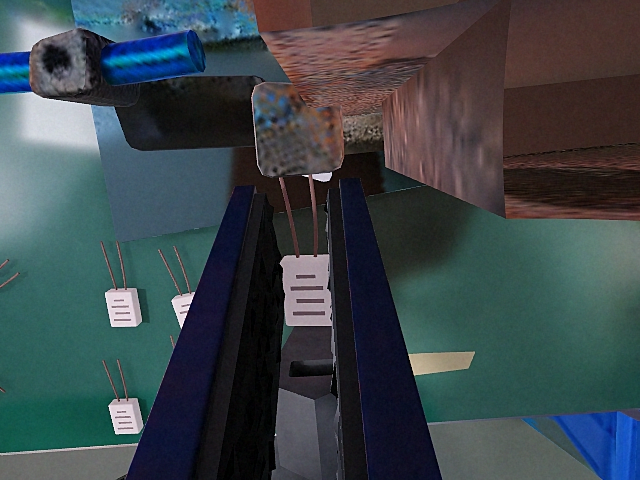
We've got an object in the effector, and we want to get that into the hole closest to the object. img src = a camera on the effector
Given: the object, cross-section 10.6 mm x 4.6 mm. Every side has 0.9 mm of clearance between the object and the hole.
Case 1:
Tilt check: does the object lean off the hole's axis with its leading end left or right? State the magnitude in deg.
left, 0.4 deg
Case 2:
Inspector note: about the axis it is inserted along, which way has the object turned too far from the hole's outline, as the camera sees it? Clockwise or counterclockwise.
clockwise
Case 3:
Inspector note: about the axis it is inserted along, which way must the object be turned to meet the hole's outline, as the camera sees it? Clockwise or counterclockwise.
counterclockwise
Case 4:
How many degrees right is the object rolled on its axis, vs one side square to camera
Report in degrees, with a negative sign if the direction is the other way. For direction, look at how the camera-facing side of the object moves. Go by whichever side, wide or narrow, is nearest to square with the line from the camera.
-11.3
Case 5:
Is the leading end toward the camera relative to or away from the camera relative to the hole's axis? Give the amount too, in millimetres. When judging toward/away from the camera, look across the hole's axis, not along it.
toward, 2.1 mm
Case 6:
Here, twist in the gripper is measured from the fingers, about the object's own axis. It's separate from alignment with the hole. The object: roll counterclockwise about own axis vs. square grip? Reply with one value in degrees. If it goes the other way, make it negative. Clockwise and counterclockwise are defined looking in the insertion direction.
-6.7
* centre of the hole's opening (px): [316, 367]
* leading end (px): [311, 321]
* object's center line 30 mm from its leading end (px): [300, 182]
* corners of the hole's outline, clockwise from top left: [291, 361], [343, 358], [343, 374], [288, 377]
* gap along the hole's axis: 12.5 mm
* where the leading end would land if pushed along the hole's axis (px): [316, 372]
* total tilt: 0.5 deg
